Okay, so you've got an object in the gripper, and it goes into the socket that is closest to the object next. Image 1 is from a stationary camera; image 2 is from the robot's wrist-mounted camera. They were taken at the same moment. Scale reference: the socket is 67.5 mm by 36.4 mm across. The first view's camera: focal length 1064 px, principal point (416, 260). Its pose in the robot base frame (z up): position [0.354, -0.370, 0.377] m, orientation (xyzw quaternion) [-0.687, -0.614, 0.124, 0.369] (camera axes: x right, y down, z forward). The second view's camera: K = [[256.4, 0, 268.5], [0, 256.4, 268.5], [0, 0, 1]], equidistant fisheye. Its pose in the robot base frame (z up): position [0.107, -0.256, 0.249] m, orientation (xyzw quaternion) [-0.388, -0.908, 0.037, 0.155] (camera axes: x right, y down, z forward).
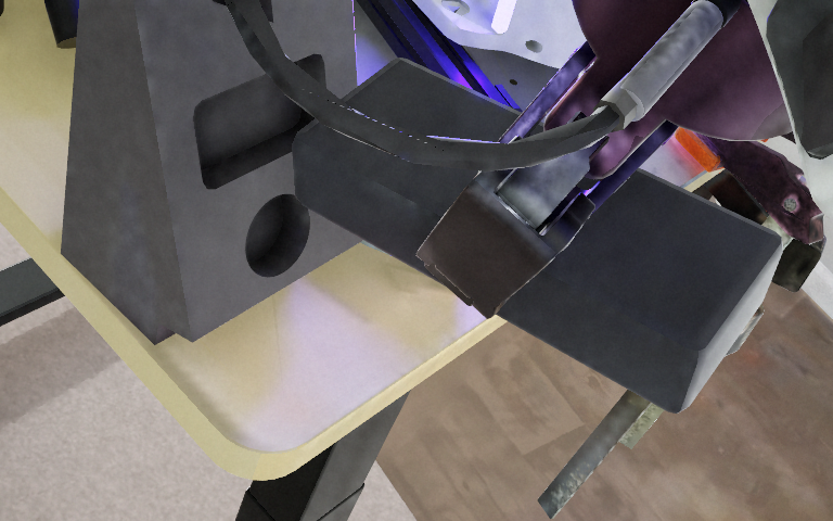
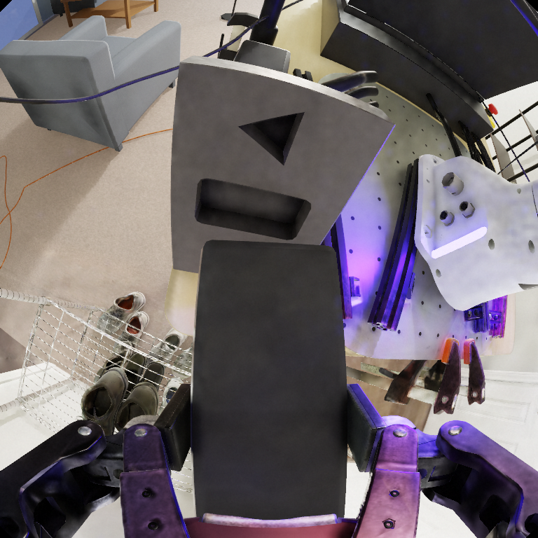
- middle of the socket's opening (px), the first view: (265, 120)
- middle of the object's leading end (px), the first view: (345, 125)
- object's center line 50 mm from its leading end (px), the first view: (453, 181)
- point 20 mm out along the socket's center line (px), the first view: (301, 133)
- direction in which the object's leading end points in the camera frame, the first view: [-0.80, -0.45, 0.39]
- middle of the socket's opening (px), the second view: (250, 211)
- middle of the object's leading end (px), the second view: (267, 254)
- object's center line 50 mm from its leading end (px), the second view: (268, 353)
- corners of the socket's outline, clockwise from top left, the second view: (198, 176), (314, 202), (293, 241), (194, 222)
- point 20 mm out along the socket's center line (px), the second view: (248, 235)
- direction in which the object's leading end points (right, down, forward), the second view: [0.00, -0.92, 0.40]
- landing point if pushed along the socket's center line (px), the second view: (269, 212)
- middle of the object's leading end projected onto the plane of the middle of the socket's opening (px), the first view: (285, 104)
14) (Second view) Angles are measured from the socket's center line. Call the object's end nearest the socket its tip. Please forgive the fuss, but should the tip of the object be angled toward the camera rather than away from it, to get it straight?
No
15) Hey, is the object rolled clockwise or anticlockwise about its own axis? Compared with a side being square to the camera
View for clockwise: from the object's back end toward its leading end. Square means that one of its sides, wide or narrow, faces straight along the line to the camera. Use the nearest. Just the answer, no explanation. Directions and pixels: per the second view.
clockwise
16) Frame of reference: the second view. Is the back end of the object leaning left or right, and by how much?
Right, 2°
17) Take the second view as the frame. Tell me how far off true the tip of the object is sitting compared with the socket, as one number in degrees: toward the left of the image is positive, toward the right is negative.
2°
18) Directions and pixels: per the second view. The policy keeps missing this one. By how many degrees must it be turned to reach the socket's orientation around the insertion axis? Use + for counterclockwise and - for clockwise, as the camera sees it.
-9°
